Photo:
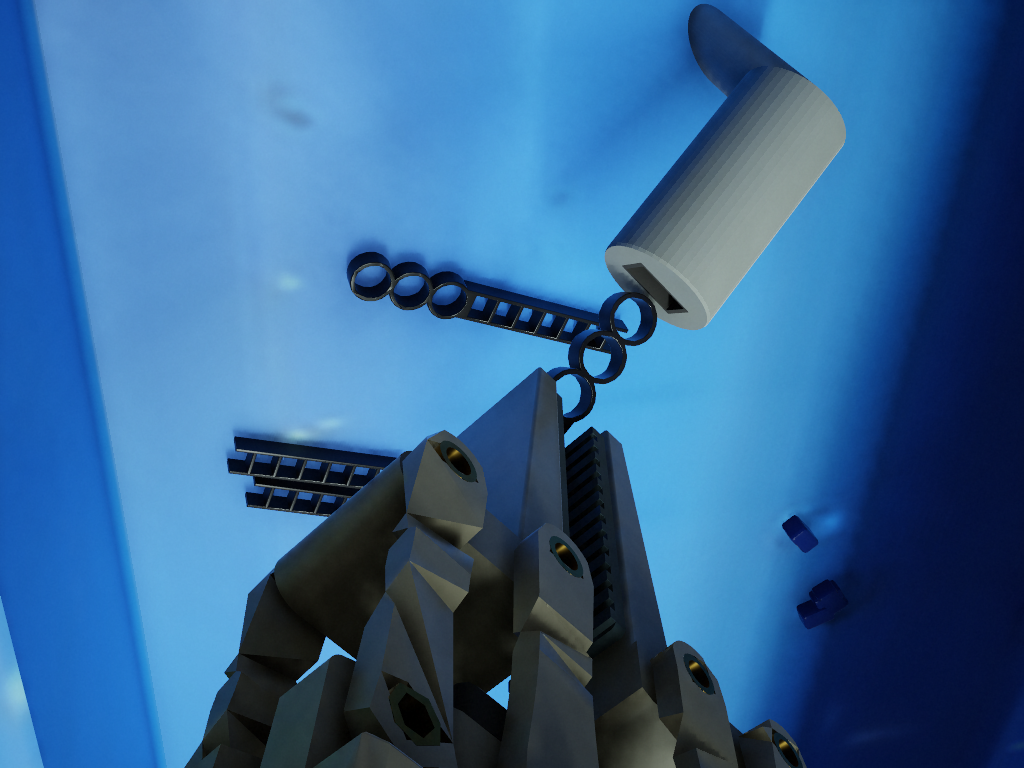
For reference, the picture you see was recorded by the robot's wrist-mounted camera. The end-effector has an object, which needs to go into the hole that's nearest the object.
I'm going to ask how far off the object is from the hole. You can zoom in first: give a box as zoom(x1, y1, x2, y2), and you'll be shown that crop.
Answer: zoom(510, 240, 700, 430)
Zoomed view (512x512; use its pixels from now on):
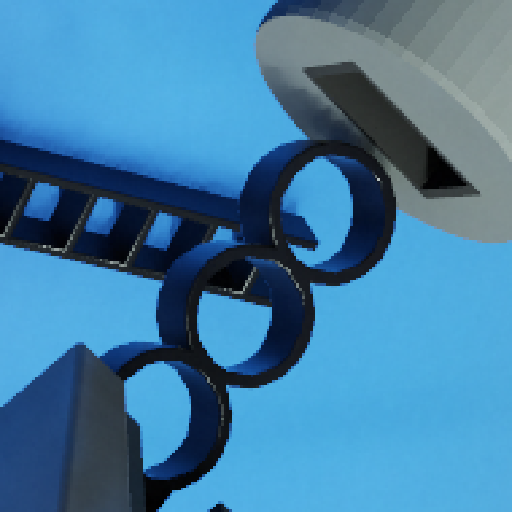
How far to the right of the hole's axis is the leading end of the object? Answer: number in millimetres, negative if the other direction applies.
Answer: -0.4
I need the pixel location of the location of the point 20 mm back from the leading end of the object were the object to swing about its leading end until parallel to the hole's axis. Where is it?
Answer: [188, 380]
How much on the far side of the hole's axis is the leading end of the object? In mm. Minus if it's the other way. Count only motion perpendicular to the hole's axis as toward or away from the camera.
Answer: 5.0
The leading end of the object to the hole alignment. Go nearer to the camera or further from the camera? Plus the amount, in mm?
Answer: nearer, 5.0 mm
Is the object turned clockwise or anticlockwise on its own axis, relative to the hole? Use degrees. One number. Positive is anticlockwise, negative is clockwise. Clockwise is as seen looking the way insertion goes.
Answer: -2
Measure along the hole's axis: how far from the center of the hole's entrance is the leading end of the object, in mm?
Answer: 0.8 mm
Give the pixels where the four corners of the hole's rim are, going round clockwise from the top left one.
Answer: [313, 77], [358, 71], [468, 185], [421, 189]
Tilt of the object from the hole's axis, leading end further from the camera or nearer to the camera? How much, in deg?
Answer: nearer, 4°
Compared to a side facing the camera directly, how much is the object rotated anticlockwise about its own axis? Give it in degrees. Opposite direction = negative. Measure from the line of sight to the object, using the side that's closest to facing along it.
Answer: -23
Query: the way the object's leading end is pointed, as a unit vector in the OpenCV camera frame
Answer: [0.63, -0.76, 0.17]
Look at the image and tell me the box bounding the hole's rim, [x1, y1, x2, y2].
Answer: [313, 71, 468, 189]
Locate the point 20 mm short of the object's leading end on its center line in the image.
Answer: [180, 381]
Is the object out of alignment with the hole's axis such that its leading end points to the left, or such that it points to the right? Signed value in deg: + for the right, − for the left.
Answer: 1
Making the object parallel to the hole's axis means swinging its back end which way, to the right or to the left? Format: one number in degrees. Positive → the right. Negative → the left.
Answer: 1
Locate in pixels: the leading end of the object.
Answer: [361, 158]
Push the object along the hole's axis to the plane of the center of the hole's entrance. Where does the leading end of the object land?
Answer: [368, 149]
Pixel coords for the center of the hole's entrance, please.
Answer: [390, 131]
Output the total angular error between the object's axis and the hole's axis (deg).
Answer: 4°
